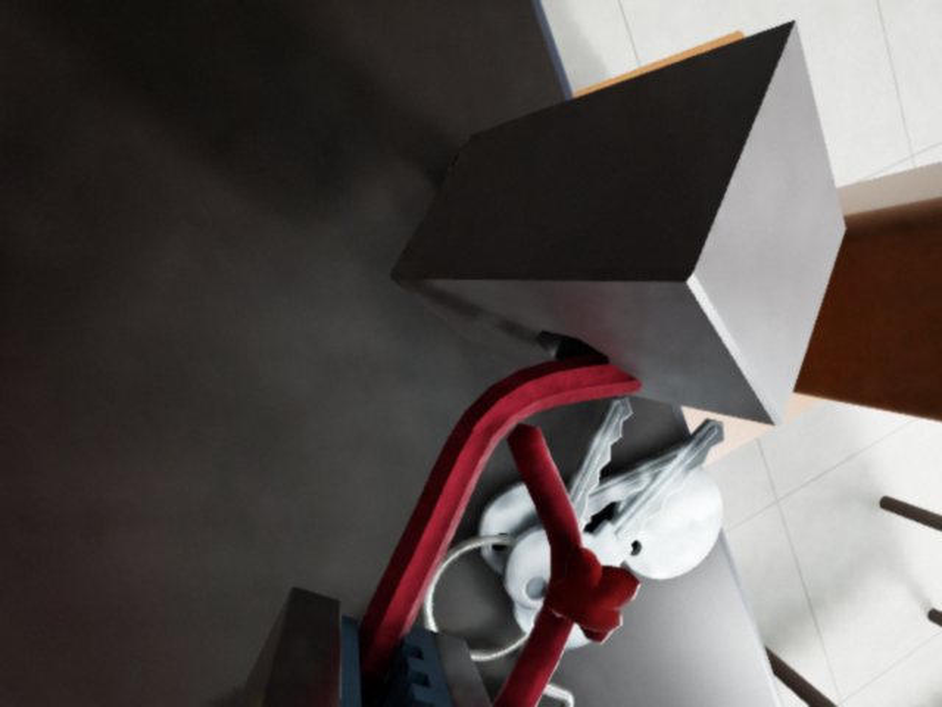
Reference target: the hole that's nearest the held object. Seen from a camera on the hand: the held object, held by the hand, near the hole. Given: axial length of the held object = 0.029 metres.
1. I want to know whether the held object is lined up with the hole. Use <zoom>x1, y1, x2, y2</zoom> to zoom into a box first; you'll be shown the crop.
<zoom>380, 220, 850, 690</zoom>
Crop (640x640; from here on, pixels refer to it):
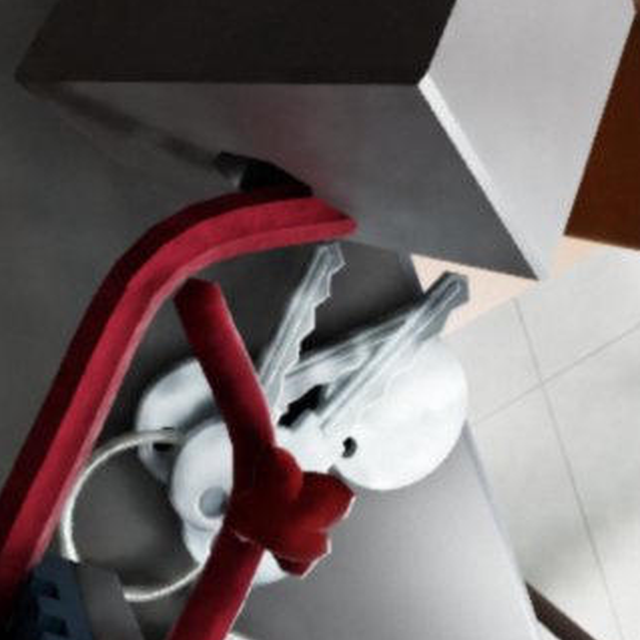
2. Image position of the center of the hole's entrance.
[262, 181]
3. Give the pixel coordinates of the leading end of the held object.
[143, 262]
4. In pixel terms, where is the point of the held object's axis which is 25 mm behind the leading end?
[13, 536]
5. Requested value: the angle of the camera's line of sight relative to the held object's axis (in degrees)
88°
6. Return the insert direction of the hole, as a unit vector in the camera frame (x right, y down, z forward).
[0.44, -0.87, 0.23]
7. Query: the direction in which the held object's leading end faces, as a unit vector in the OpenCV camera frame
[0.43, -0.89, 0.14]
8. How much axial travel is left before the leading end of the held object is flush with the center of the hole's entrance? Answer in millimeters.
11.7 mm
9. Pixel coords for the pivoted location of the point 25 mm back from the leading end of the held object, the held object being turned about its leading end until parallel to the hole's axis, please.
[5, 544]
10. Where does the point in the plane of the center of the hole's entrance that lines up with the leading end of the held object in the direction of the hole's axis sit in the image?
[198, 149]
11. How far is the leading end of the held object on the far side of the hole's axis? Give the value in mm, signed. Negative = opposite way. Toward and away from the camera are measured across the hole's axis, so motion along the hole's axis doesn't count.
-0.8
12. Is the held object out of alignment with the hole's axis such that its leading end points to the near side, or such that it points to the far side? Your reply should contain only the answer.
near side
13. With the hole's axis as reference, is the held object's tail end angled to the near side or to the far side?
far side
